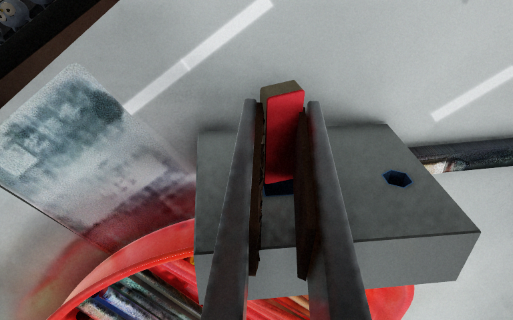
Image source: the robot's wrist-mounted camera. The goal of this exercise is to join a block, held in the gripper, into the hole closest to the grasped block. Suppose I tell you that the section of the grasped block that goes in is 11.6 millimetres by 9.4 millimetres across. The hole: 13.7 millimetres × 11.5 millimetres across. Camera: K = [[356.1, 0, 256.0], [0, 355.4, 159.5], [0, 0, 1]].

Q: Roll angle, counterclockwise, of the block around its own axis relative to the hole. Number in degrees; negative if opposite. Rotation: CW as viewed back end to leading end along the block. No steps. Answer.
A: 7
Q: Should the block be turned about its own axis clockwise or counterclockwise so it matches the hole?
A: Clockwise
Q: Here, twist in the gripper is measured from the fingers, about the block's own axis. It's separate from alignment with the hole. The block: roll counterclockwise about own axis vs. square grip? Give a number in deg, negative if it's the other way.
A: 16
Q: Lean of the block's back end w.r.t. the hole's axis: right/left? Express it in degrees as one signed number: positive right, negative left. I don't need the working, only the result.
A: 0
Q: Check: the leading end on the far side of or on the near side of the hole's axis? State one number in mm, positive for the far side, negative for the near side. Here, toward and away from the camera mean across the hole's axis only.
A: -5.2
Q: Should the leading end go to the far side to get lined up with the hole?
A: Yes
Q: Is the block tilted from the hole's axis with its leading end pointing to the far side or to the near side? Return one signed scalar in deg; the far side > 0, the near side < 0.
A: -1
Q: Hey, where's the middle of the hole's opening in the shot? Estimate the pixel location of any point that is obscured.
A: [281, 185]
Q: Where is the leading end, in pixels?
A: [276, 175]
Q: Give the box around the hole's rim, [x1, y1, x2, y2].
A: [261, 175, 301, 196]
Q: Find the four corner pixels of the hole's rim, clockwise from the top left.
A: [261, 177], [295, 175], [301, 193], [265, 196]
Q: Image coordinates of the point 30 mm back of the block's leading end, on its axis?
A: [280, 98]
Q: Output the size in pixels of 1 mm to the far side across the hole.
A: 1.6
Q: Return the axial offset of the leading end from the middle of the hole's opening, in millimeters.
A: 8.7 mm
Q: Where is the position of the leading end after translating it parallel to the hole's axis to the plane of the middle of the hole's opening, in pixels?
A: [274, 193]
